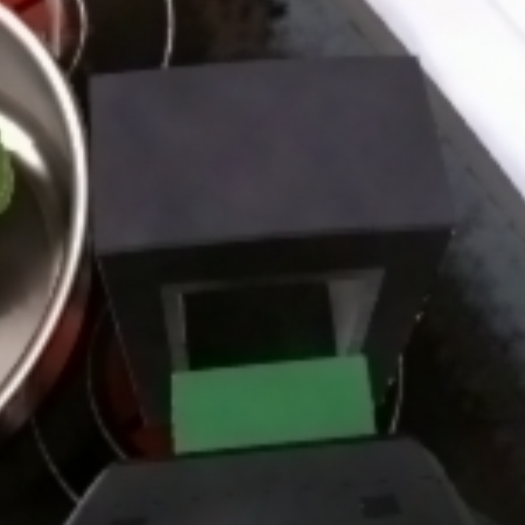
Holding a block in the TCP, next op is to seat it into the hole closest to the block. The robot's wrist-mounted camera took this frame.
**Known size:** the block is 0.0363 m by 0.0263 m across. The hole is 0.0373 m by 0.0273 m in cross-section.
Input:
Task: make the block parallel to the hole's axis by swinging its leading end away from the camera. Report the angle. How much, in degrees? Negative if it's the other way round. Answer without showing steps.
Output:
-9.1

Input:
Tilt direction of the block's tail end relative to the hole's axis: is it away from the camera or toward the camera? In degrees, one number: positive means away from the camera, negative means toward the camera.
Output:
-9.1

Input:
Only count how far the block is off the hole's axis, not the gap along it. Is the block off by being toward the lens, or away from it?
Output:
Toward the lens, 4.5 mm.

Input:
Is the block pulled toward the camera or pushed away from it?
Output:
pulled

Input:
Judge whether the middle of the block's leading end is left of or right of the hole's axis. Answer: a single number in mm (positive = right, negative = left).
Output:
-0.3

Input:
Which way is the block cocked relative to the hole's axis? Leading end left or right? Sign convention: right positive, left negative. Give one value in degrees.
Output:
1.4

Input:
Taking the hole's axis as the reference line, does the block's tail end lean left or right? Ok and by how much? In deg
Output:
Left, 1.4 degrees

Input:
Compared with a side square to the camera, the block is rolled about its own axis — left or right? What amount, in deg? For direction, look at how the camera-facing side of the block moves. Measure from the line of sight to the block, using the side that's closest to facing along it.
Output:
Left, 1.2 degrees

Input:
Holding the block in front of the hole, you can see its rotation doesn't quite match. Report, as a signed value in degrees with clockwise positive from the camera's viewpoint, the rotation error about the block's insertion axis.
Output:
-4.8 degrees

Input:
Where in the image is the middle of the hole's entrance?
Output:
(269, 338)

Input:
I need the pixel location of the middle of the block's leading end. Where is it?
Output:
(276, 424)

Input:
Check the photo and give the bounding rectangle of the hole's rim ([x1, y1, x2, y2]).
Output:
[177, 278, 367, 387]

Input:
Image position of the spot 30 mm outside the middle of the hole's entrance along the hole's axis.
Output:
(289, 519)

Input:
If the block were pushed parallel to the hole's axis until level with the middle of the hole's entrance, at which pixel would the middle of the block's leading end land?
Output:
(265, 327)
